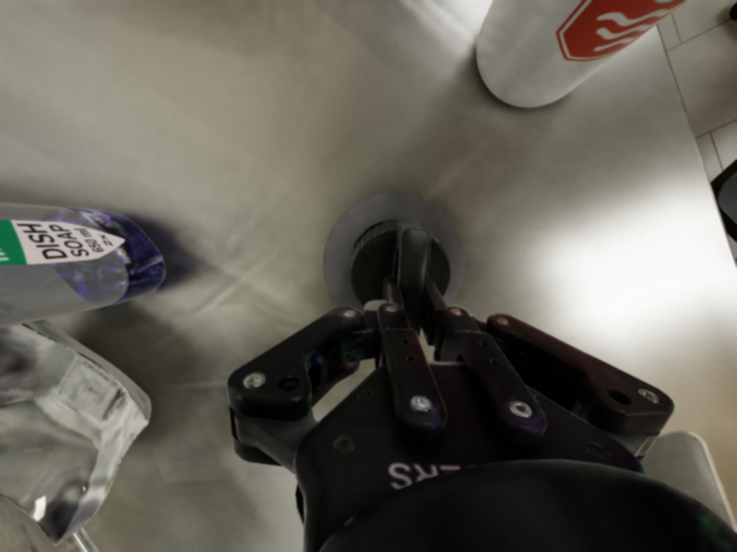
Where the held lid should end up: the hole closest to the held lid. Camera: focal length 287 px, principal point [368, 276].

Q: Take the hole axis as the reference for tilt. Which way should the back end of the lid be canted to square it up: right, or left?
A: It should be canted left.

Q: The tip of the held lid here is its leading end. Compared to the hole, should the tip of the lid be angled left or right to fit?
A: Right.

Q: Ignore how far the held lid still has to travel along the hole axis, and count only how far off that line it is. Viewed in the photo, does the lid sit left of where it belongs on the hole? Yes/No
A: No

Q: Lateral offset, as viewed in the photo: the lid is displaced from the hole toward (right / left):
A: Right

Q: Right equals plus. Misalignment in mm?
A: 3.1 mm

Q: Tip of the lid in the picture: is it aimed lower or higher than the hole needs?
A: higher

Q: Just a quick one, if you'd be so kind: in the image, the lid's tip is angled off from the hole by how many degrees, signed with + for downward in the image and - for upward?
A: -15°

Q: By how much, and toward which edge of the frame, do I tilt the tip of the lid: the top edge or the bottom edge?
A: 15° toward the bottom edge
